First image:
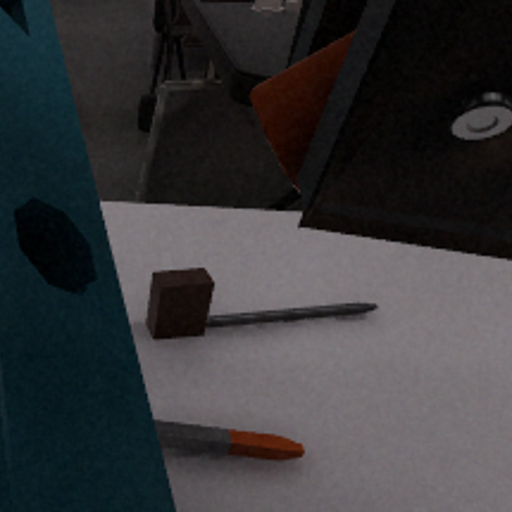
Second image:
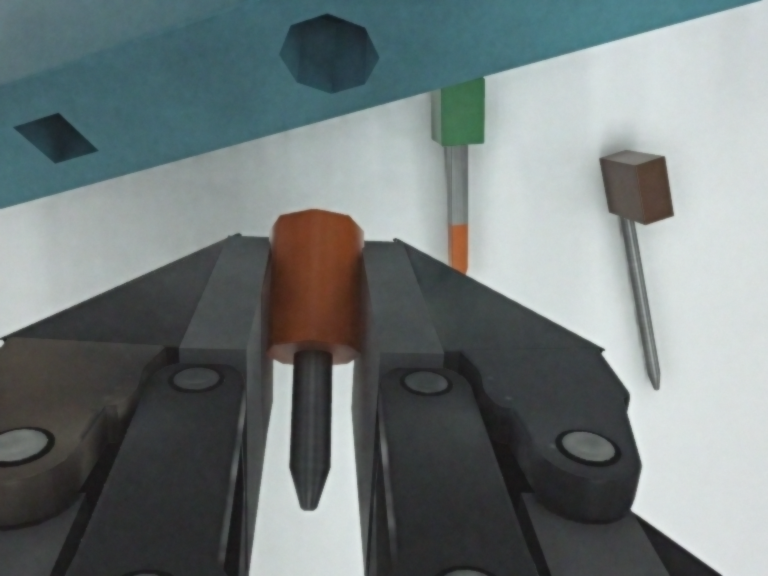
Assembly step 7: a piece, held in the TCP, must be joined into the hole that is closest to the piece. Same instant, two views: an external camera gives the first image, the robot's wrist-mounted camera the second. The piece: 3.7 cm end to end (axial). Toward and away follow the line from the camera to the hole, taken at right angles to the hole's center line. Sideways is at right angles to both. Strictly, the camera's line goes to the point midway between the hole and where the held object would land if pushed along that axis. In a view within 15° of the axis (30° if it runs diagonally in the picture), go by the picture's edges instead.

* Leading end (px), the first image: [275, 141]
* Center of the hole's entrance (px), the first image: [56, 245]
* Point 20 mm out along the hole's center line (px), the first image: [177, 155]
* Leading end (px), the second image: [316, 229]
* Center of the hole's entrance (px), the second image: [329, 56]
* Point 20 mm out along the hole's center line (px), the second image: [321, 155]
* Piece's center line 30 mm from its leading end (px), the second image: [310, 450]
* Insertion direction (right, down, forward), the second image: [0.01, -0.86, 0.52]
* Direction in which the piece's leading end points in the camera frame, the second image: [-0.01, -0.93, 0.36]
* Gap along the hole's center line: 28.6 mm
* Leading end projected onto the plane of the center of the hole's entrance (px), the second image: [328, 82]
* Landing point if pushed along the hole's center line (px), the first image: [84, 270]
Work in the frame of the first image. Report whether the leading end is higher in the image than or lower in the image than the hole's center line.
Lower
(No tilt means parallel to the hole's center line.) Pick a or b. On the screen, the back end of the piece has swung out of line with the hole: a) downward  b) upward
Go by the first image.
a
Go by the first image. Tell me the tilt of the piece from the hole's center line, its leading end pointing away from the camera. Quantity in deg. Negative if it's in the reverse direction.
-6
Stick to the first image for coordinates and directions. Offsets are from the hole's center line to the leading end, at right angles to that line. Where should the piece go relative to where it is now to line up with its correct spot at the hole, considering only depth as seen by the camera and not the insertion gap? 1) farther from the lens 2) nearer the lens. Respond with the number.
2
